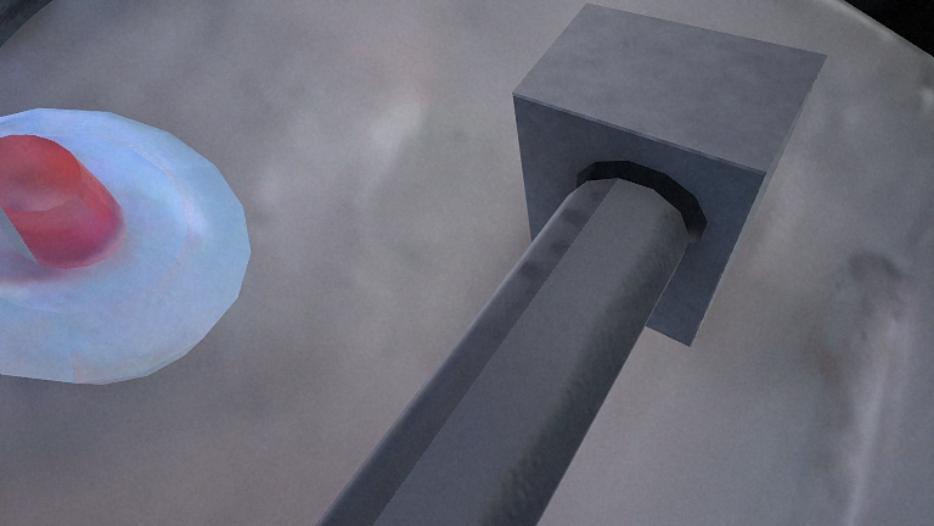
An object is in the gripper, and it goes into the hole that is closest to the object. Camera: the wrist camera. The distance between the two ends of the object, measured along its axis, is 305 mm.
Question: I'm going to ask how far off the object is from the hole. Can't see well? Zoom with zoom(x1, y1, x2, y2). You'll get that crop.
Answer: zoom(360, 46, 840, 526)
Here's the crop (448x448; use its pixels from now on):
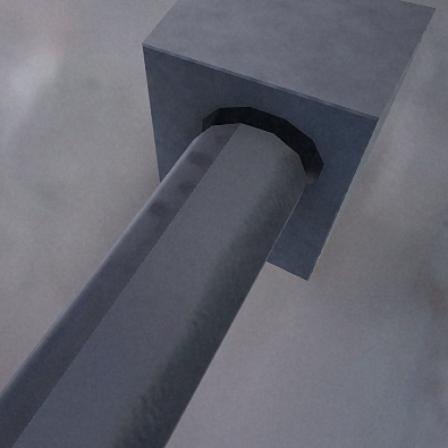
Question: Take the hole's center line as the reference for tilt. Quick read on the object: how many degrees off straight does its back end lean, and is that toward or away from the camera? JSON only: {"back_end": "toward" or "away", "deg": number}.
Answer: {"back_end": "toward", "deg": 11}
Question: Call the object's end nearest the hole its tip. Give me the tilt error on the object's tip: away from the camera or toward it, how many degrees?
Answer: Away from the camera, 11°
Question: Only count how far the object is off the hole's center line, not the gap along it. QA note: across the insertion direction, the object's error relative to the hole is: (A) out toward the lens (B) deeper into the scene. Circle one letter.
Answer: B
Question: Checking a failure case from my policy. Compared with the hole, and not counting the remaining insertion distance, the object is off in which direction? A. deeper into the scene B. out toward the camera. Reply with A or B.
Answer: A
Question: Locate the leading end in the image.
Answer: [245, 167]
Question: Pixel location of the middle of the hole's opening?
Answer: [258, 149]
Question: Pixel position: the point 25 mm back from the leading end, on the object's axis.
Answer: [212, 220]
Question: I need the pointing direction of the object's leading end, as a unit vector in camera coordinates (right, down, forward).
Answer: [0.54, -0.65, 0.53]
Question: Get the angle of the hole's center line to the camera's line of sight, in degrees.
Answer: 54 degrees
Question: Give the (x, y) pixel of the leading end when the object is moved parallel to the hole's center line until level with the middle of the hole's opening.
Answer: [253, 155]
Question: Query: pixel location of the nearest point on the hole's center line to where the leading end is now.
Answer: [249, 162]
